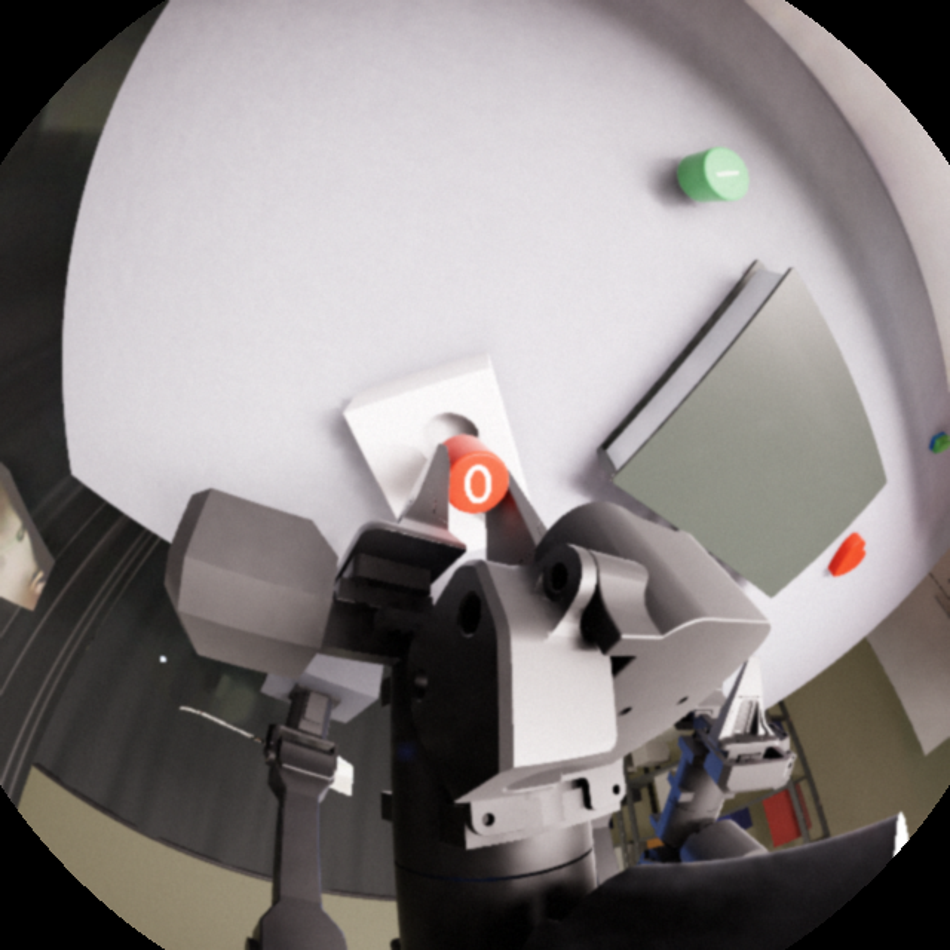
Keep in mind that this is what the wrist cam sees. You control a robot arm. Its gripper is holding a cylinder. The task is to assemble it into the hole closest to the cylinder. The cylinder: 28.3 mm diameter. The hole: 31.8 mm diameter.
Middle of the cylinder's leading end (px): [460, 462]
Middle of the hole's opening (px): [449, 441]
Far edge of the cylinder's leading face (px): [459, 489]
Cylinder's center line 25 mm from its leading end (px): [475, 481]
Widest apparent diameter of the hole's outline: 63 px
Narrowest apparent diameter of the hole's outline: 55 px
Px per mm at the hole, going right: 2.0
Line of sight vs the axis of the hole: 29°
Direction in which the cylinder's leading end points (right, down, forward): [-0.29, -0.36, 0.89]
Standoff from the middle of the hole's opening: 13.8 mm
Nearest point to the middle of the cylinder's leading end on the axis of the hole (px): [447, 454]
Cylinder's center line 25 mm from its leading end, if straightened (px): [458, 492]
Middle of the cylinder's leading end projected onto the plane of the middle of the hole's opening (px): [461, 448]
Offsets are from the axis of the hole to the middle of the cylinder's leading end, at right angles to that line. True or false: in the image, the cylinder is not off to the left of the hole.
True
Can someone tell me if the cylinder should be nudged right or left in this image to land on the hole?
It should be nudged left.
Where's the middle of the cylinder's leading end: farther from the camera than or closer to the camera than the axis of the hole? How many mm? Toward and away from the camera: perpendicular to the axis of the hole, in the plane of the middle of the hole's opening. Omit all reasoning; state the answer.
Farther, 3.5 mm
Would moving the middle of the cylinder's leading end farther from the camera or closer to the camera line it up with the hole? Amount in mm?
Closer, 3.5 mm
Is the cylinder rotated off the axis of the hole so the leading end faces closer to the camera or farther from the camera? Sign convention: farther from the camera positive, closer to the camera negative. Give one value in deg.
13
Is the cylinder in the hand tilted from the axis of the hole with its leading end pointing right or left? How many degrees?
Left, 16°
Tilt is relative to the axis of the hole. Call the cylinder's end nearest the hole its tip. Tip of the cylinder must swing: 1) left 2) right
2
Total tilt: 20°
